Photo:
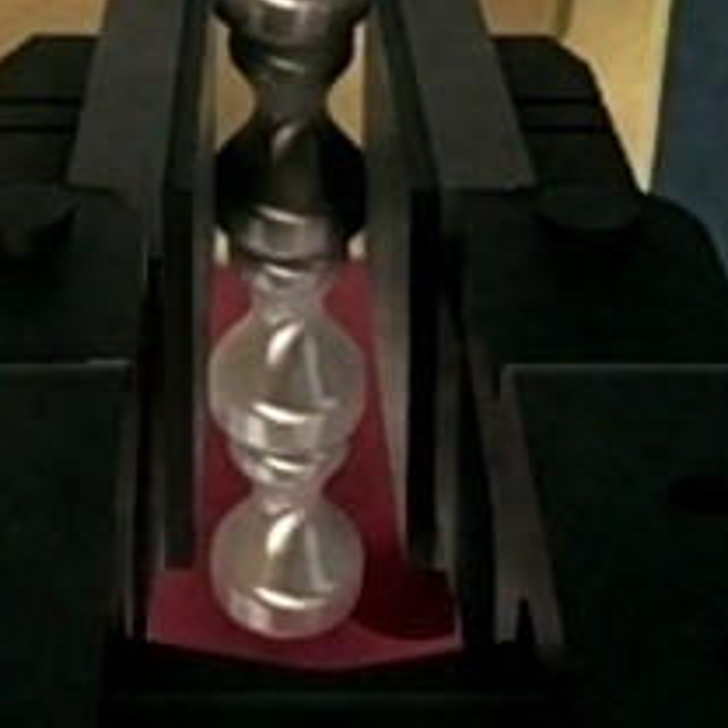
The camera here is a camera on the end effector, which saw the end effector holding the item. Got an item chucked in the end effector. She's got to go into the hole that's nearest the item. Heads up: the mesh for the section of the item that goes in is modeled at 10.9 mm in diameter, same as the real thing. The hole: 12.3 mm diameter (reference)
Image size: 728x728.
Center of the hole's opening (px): (410, 575)
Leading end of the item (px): (286, 588)
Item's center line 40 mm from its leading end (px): (291, 113)
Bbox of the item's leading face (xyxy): [211, 534, 361, 645]
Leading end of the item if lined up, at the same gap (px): (411, 544)
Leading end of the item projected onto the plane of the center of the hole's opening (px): (286, 619)
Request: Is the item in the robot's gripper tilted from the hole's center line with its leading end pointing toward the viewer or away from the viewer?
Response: Toward
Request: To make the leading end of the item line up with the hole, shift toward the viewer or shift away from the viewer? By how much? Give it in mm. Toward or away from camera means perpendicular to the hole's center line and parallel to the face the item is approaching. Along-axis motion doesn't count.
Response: Away, 5 mm
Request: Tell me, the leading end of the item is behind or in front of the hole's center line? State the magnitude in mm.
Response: In front, 5 mm
